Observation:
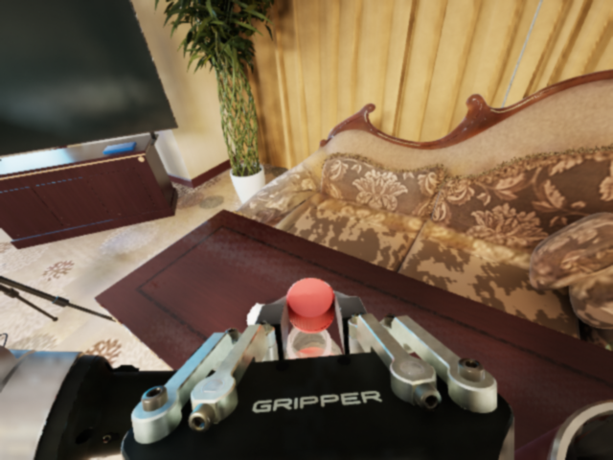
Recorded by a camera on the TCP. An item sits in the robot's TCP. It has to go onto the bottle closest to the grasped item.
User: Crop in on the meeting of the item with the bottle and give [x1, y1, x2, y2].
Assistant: [280, 270, 390, 380]
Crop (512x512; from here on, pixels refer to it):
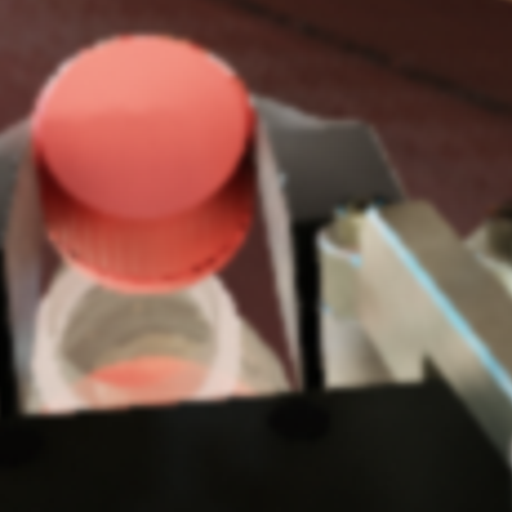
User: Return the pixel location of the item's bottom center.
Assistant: [147, 189]
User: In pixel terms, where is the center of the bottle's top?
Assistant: [135, 338]
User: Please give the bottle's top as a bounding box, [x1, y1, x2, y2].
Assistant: [32, 244, 240, 447]
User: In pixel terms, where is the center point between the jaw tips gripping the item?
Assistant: [143, 125]
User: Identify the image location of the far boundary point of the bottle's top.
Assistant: [125, 243]
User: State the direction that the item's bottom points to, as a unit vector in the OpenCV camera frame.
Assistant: [0.05, 0.72, 0.69]
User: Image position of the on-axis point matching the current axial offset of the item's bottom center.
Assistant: [120, 226]
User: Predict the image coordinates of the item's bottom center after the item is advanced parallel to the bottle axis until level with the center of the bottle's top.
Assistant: [159, 302]
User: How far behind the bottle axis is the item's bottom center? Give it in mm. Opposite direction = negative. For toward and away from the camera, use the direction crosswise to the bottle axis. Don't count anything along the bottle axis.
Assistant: 5.4
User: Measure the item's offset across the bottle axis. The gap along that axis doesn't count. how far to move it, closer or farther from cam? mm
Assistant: closer, 5.4 mm
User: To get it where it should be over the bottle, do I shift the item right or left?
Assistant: left
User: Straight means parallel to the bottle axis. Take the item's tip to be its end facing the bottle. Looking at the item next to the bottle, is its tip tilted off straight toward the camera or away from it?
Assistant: Its tip is tilted off away from the camera.
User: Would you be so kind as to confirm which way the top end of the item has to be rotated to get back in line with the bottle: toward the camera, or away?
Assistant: Away
